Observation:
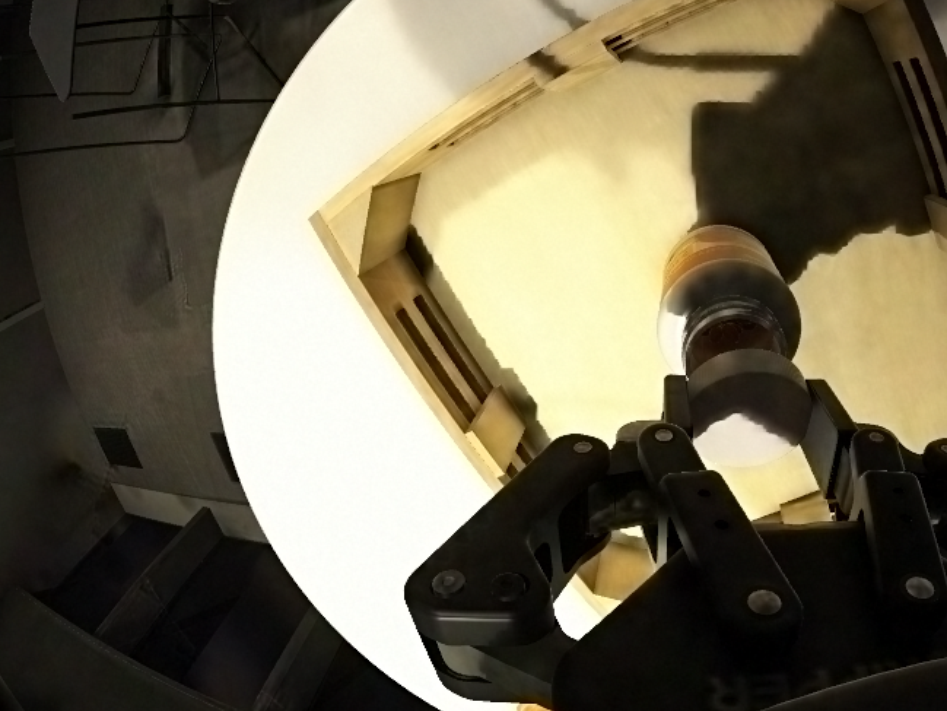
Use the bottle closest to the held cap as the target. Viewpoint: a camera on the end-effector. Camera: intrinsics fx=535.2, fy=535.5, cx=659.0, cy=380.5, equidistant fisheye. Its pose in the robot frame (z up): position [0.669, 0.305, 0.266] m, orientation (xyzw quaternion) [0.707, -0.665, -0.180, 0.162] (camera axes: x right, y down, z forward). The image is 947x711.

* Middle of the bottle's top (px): (736, 361)
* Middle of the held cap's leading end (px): (744, 400)
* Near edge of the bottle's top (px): (726, 314)
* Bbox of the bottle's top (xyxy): [685, 314, 785, 405]
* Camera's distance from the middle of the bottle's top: 18.4 cm
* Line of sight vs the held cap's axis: 42°
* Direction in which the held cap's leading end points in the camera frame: [0.00, -0.63, 0.78]
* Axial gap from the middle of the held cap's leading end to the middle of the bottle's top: 17.3 mm
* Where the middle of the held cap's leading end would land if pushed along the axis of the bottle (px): (739, 375)

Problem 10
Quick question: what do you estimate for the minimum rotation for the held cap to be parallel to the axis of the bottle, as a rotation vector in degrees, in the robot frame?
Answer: [-3, 11, 0]

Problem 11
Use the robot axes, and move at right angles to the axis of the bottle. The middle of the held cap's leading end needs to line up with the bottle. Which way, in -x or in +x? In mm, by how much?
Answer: +x, 5.0 mm

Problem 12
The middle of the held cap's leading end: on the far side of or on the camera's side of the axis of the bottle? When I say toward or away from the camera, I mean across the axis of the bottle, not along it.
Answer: Far side

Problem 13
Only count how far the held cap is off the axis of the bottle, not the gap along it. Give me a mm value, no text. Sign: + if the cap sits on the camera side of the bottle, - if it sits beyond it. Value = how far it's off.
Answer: -5.3

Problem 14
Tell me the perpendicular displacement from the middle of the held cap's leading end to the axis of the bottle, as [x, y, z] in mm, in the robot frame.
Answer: [5.0, 1.8, 0.0]

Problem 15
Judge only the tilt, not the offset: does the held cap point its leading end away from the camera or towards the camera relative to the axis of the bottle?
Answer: Towards

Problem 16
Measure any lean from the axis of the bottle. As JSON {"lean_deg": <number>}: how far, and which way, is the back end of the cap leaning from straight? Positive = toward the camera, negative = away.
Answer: {"lean_deg": -11}
